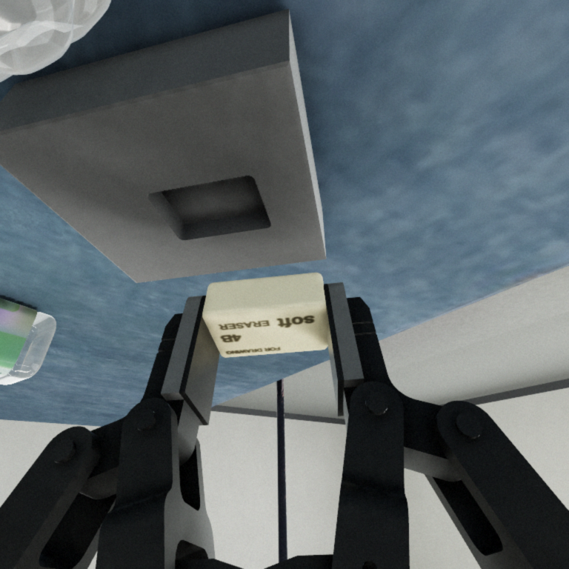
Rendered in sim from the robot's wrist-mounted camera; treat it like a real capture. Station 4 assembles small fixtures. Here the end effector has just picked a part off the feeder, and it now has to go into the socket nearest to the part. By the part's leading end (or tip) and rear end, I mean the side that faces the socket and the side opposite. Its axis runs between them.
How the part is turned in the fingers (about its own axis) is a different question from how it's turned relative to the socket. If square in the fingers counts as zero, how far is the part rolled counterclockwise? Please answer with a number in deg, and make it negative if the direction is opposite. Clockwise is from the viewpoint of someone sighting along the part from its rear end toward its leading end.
0.3
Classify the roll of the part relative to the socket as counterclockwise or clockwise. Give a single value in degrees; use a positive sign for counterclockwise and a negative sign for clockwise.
-5.4
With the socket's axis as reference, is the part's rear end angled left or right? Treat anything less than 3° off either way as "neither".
neither
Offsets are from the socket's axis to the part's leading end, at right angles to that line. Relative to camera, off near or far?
Far
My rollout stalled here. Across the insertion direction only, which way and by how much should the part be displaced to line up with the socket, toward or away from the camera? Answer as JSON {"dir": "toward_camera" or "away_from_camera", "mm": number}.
{"dir": "toward_camera", "mm": 8.7}
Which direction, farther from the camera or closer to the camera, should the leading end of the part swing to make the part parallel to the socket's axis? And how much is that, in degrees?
Closer, 13.0°
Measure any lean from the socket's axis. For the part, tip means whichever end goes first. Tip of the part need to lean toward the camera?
Yes
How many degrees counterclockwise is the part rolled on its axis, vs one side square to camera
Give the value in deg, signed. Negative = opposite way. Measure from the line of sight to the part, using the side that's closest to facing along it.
10.0
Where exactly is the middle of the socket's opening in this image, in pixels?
(212, 211)
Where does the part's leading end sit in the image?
(269, 299)
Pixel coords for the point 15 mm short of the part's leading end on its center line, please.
(268, 332)
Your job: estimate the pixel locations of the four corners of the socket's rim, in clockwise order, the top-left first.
(144, 194), (252, 174), (272, 227), (180, 240)
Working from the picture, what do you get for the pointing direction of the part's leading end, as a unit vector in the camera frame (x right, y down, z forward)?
[-0.01, -0.71, 0.70]
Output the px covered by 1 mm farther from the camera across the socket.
1.8
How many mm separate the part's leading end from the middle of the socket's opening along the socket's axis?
32.4 mm
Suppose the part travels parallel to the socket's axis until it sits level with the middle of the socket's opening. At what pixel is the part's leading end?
(271, 233)
